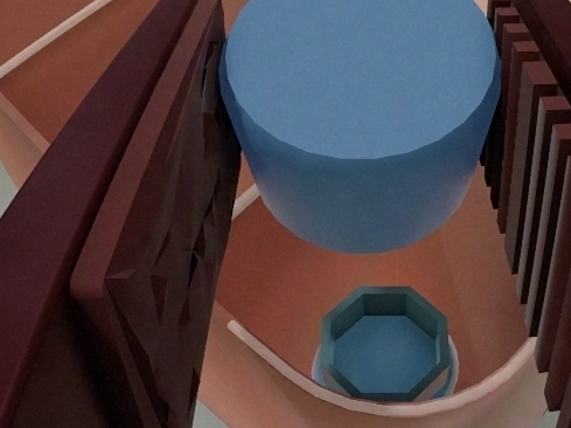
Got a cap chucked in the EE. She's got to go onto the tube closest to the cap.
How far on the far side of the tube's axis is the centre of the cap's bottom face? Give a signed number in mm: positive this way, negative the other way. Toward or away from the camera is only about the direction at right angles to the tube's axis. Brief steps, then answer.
Lower end at [363, 162], tube at [384, 341]
Gap along the axis ≈ 33.9 mm
Pushed straight on, it lands at [371, 294]
Its miss has a component of 47.4 px to the far side
Scale that way ≈ 5.76 px/mm
Offset = 47.4 / 5.76 = 8.2 mm
Answer: +8.2
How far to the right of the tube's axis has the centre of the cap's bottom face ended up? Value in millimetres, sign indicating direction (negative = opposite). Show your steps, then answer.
Lower end at [363, 162], tube at [384, 341]
Gap along the axis ≈ 33.9 mm
Pushed straight on, it lands at [371, 294]
Its miss has a component of 11.4 px left
Scale that way ≈ 6.48 px/mm
Offset = 11.4 / 6.48 = 1.8 mm
Answer: -1.8
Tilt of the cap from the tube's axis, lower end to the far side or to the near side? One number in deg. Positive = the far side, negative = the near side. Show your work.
Lower end at [363, 162]
20 mm back along its center line: [360, 51]
If it were straight, that would be at [356, 36]
The difference has a component of 14.2 px to the near side
At about 6.9 px/mm, that's 14.2 / 6.9 = 2.1 mm
Its top leans asin(2.1 / 20) = 6° that way, so its lower end points to the far side
Answer: +6
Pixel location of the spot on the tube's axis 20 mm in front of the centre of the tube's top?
[382, 279]
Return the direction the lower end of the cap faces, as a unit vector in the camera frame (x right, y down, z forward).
[-0.02, 0.62, 0.79]
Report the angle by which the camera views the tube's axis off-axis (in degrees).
24
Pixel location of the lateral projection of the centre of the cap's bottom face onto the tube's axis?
[381, 219]
